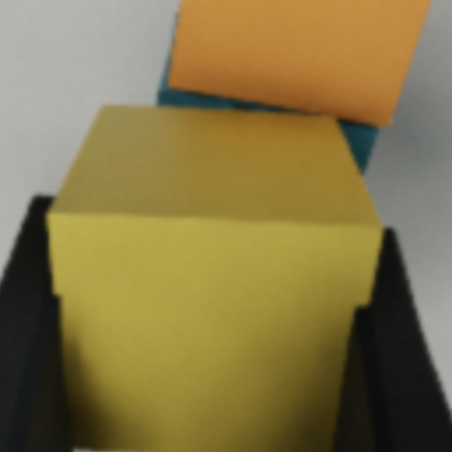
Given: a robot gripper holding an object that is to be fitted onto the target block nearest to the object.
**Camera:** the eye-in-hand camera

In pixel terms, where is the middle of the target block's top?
[248, 201]

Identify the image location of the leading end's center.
[212, 214]

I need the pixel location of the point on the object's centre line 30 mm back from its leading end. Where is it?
[210, 311]

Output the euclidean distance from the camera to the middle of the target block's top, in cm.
13.0 cm

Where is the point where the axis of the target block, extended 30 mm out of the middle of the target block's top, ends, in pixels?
[246, 311]

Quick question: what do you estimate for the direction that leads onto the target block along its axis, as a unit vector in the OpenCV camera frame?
[-0.01, -0.64, 0.77]

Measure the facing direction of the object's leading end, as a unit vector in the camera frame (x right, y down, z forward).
[-0.05, -0.52, 0.85]

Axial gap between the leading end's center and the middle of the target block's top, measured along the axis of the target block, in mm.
7.5 mm

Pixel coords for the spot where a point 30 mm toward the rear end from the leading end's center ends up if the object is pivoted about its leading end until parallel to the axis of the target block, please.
[203, 334]

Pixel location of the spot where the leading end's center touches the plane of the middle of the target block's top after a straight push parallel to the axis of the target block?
[214, 190]

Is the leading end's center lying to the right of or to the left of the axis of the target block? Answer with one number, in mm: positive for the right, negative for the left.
-6.5

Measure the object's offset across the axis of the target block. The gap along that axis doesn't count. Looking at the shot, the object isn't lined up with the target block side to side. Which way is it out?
Left

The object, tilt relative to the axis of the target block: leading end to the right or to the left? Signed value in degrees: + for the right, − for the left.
-1.9

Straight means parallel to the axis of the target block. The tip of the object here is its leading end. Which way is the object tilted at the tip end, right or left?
Left

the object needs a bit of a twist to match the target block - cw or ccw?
cw

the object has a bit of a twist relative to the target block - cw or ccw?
ccw

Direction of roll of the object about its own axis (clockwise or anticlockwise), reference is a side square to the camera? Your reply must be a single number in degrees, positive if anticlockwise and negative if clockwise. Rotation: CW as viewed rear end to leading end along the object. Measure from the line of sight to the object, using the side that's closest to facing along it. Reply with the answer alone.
-1.2

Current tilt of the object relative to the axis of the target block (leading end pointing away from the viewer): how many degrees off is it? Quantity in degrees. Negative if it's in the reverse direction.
8.6

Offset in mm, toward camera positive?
2.1 mm
